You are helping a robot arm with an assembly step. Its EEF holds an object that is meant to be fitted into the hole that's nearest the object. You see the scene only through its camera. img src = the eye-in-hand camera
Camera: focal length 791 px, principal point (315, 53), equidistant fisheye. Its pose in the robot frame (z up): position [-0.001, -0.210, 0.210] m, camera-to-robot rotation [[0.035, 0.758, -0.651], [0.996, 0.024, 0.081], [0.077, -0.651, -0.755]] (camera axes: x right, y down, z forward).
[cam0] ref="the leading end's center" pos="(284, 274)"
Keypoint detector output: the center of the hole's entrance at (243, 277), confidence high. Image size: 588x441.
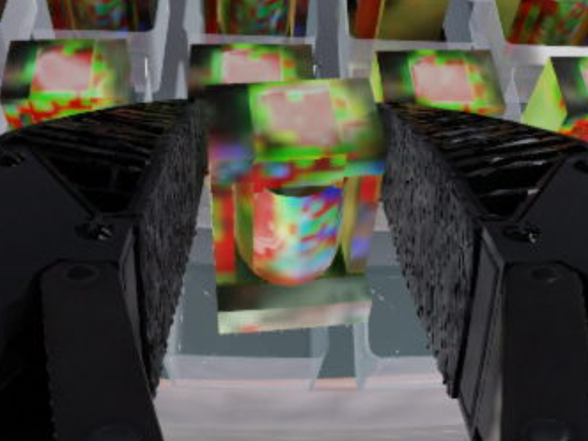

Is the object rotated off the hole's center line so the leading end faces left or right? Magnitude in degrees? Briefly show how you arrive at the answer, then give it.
Leading end at (284, 274)
50 mm back along its center line: (293, 124)
If it were straight, that would be at (296, 158)
The difference has a component of 4.2 px left
At about 5.48 px/mm, that's 4.2 / 5.48 = 0.8 mm
Its rear end leans asin(0.8 / 50) = 1° that way, so its leading end points right
Final answer: Right, 1 deg
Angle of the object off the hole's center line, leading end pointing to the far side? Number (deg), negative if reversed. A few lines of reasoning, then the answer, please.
Leading end at (284, 274)
50 mm back along its center line: (293, 124)
If it were straight, that would be at (296, 158)
The difference has a component of 35.2 px to the far side
At about 4.52 px/mm, that's 35.2 / 4.52 = 7.8 mm
Its rear end leans asin(7.8 / 50) = 9° that way, so its leading end points to the near side
Final answer: -9
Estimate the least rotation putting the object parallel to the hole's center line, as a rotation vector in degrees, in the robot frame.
[0, 9, 0]
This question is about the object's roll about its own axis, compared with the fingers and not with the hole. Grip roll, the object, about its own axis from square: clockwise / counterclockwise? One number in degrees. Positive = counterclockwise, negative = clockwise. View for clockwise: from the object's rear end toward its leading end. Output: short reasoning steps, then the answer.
Across its leading end, its midline runs from (228, 278) to (339, 270)
Square in the fingers, that would run from (228, 273) to (339, 275)
So it's rolled about 6° counterclockwise
Final answer: 6
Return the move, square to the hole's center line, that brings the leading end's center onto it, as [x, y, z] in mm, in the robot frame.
[-0.9, -9.4, 0.0]
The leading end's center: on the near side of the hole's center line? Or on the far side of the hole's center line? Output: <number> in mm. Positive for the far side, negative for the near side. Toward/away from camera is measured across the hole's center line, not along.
-0.4
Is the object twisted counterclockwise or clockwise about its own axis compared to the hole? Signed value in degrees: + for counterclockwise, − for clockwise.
6
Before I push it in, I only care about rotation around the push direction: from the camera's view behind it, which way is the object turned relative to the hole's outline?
Counterclockwise
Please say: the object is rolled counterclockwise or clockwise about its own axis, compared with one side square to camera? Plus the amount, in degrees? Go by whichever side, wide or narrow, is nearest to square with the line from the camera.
Counterclockwise, 9 deg
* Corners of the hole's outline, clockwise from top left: (164, 201), (326, 206), (331, 358), (152, 354)
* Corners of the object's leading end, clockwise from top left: (224, 225), (329, 219), (349, 326), (233, 336)
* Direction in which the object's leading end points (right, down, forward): [-0.06, 0.76, 0.64]
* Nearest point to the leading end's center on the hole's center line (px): (243, 270)
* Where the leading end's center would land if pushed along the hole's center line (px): (283, 281)
